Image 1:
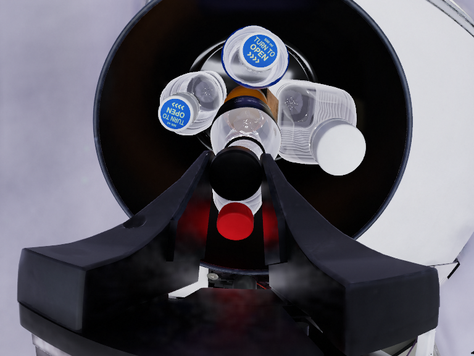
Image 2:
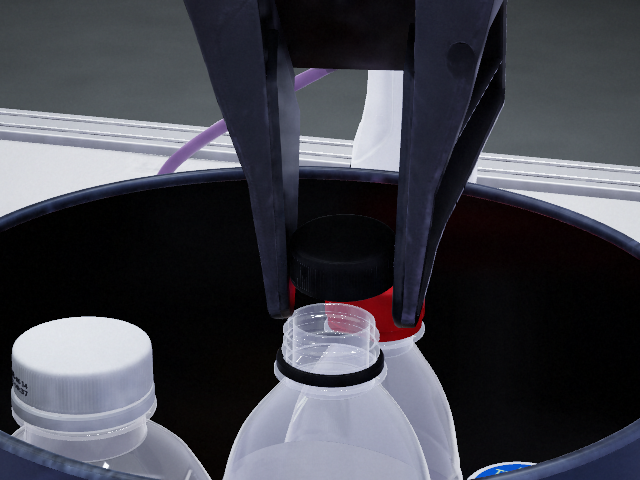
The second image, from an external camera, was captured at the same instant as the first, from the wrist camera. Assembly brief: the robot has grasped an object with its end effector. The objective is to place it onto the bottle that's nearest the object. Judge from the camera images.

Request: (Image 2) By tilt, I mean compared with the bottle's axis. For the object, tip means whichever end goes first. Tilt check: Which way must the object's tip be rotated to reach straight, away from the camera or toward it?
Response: The tip must be rotated 8° toward the camera.

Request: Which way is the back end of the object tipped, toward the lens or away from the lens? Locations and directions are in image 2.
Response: Toward the lens

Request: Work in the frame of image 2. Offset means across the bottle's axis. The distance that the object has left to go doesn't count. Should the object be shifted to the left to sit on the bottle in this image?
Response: Yes

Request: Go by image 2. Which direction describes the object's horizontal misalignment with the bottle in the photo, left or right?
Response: Right

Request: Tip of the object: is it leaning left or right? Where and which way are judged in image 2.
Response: Right.

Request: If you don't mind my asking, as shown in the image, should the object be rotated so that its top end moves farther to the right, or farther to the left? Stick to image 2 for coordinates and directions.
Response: Its top end should move 2° farther to the right.

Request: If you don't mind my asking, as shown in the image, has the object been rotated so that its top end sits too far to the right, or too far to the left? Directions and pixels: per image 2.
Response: Its top end sits 2° too far to the left.

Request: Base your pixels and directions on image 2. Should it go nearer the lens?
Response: No

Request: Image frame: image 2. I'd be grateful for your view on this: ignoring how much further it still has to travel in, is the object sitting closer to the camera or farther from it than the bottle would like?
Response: closer
